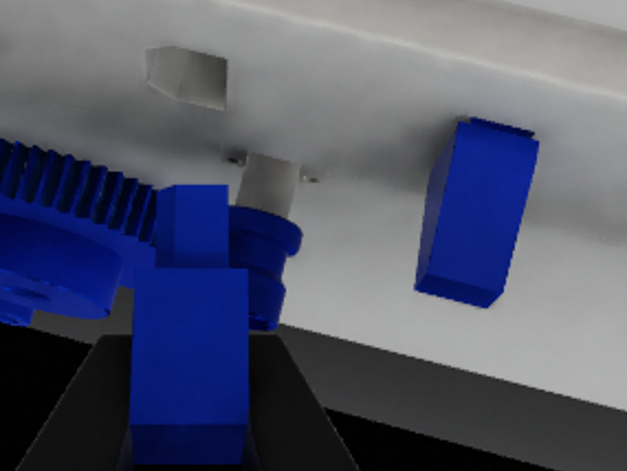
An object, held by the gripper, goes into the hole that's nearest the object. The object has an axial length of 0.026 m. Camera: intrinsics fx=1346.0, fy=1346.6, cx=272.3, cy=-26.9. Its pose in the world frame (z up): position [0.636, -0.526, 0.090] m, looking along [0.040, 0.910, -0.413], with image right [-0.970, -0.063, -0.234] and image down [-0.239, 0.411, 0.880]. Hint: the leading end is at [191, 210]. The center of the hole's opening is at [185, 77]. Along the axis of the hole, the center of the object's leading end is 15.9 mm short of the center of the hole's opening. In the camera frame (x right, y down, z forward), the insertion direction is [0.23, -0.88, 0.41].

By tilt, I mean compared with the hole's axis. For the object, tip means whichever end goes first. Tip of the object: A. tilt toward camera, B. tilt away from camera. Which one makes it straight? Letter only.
A
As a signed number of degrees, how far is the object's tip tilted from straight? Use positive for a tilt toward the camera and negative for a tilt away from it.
-7°
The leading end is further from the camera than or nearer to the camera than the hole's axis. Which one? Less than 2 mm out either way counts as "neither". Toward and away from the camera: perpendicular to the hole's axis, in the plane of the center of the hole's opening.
neither
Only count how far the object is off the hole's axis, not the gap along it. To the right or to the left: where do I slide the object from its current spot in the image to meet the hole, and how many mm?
To the left, 5.0 mm
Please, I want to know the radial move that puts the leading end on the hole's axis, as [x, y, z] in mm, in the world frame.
[5.1, 0.8, 0.0]
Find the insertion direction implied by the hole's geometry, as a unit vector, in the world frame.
[0.00, 0.00, -1.00]
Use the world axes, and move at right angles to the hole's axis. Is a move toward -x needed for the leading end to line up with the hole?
no
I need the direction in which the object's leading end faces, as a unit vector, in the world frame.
[0.24, 0.11, -0.96]
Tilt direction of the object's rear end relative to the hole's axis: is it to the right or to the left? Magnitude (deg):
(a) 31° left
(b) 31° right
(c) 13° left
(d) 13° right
d
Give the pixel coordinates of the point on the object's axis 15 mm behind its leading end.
[189, 339]
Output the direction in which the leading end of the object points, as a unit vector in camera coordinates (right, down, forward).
[-0.02, -0.86, 0.51]
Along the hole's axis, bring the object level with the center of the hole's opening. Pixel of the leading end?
[225, 85]
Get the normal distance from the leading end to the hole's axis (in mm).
5.1
